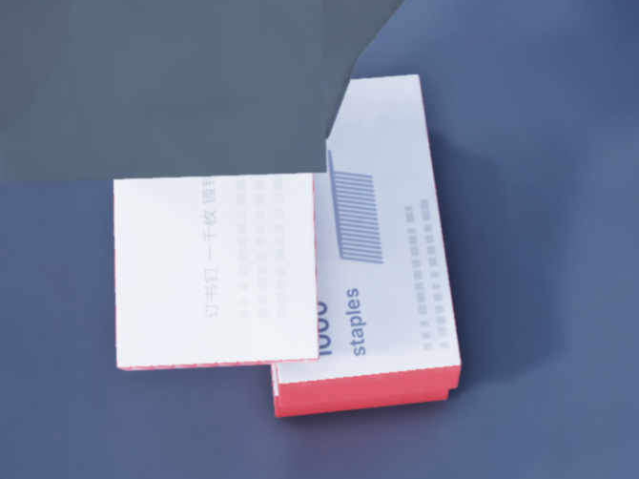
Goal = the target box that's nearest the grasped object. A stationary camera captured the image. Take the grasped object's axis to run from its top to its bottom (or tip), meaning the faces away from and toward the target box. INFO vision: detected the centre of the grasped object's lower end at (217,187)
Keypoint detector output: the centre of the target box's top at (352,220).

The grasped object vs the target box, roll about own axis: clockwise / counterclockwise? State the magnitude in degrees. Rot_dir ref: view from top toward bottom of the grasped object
4° clockwise
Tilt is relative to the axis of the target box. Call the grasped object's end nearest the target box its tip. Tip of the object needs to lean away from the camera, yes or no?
No
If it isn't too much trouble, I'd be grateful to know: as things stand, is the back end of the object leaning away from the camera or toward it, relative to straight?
Toward
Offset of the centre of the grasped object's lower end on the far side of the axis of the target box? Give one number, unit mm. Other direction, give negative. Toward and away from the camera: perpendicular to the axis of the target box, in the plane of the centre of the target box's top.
-3.5
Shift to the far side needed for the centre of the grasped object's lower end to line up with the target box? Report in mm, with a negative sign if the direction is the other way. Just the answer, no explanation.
+3.5
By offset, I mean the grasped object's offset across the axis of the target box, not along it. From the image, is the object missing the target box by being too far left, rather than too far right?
Yes
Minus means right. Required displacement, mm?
-25.9 mm
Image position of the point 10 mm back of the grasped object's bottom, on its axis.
(214,180)
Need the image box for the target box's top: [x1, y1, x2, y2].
[248, 70, 463, 386]
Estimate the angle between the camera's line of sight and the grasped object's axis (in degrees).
9
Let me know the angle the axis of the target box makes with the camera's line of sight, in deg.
26
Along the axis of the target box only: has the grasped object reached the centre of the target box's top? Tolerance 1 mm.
no
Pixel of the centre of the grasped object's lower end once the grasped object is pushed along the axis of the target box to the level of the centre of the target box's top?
(224,242)
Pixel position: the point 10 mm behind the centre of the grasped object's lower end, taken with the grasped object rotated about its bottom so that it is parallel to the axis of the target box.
(215,162)
